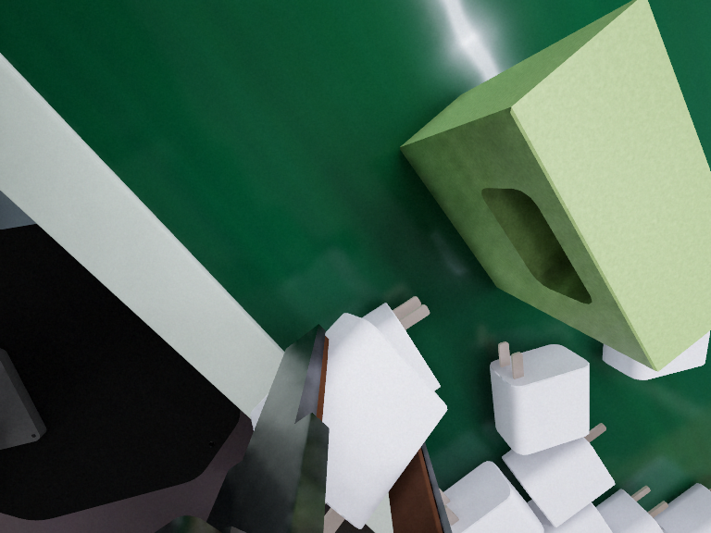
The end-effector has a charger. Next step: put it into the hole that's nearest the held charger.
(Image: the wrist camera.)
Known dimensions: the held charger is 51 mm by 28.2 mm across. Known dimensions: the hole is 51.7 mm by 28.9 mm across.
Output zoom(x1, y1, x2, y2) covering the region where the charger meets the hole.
zoom(331, 110, 711, 490)
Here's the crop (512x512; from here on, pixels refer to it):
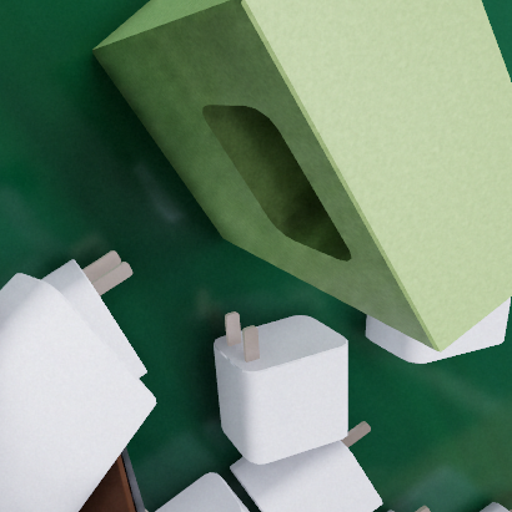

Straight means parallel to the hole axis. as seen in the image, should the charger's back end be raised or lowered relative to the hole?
it should be raised.

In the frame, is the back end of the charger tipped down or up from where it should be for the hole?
down

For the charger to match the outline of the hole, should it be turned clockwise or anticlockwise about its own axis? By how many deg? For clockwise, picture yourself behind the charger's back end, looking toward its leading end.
1° clockwise

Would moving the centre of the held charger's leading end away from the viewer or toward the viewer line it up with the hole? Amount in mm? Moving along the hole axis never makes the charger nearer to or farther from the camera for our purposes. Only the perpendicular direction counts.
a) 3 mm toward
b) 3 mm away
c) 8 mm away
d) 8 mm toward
d

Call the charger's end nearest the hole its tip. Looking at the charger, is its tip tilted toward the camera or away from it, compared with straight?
away

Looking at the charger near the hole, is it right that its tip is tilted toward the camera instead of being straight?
No

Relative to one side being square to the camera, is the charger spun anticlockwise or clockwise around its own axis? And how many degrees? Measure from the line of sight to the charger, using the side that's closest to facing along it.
33° clockwise

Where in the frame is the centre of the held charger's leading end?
[85, 335]

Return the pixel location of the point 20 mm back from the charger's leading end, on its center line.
[39, 390]

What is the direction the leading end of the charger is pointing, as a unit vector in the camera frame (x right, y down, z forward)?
[0.67, -0.68, 0.29]

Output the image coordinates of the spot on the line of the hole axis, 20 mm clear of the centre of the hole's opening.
[214, 230]

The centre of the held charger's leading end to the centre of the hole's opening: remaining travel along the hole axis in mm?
66 mm

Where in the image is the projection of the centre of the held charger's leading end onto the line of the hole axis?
[83, 338]

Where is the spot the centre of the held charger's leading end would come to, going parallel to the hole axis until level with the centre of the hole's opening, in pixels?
[263, 188]
